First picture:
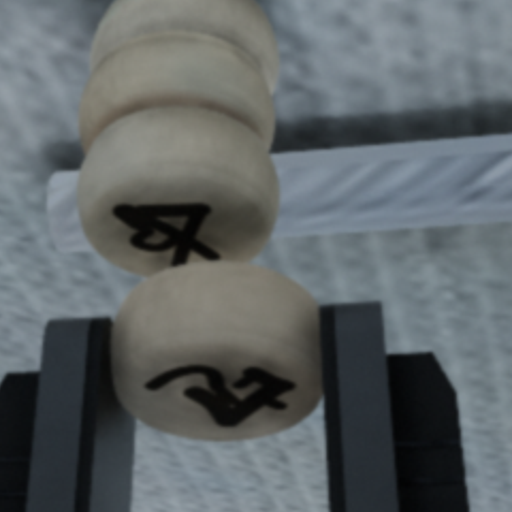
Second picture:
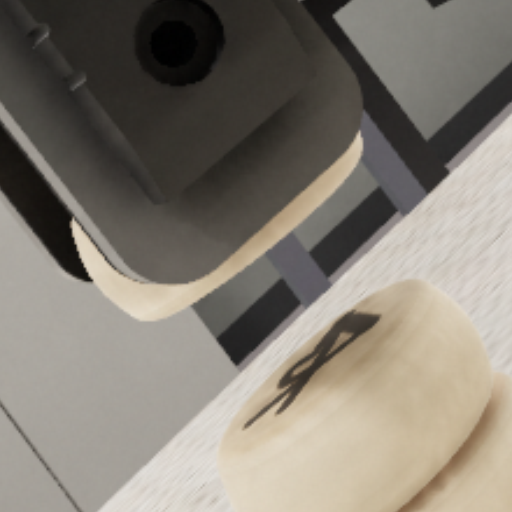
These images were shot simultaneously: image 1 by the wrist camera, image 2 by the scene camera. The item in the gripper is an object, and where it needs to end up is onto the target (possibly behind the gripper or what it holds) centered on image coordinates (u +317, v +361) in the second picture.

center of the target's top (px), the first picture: (175, 234)
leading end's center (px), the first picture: (219, 314)
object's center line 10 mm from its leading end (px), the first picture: (218, 388)
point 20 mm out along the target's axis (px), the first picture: (168, 375)
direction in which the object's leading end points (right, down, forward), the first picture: [0.05, -0.85, 0.53]
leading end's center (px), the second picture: (258, 235)
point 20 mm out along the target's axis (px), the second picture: (182, 179)
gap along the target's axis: 13 mm
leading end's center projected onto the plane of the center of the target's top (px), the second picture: (346, 354)
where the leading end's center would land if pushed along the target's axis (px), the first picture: (222, 226)

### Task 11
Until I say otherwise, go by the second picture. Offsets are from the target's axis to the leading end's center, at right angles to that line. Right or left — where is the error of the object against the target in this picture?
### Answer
Right

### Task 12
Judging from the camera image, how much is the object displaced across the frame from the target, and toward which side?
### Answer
2 mm toward the right

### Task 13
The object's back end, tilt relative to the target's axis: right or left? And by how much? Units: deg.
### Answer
right, 1 degree

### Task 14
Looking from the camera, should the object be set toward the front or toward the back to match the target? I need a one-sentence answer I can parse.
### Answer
It should be set toward the back.

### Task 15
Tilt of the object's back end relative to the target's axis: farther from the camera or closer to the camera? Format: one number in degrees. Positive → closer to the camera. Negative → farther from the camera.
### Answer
0
